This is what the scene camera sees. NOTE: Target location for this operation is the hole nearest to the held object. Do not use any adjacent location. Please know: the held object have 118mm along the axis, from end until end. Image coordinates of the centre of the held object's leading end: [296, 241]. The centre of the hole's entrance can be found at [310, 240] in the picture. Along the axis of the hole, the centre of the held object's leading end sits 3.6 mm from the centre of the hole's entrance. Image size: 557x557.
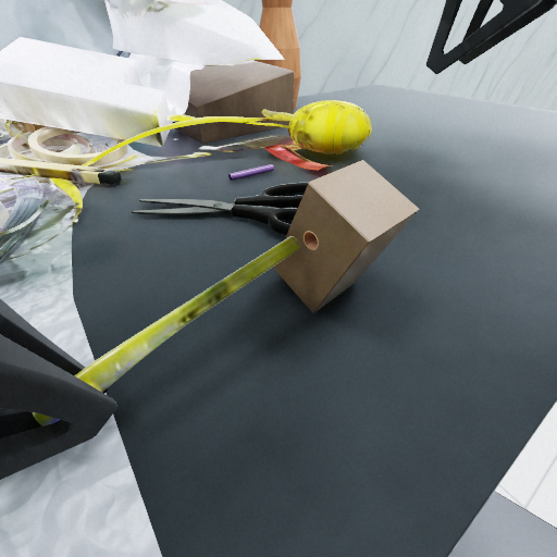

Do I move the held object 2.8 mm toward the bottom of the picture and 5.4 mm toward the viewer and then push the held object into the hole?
No. Tilt the held object's tail end 5 degrees toward the top of the picture and 6 degrees toward the viewer, pivoting on its leading end. Then make that move, and push it straight in.
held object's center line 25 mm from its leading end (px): [256, 268]
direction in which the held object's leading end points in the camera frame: [0.73, -0.53, 0.42]
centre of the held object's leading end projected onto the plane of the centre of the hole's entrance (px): [301, 238]
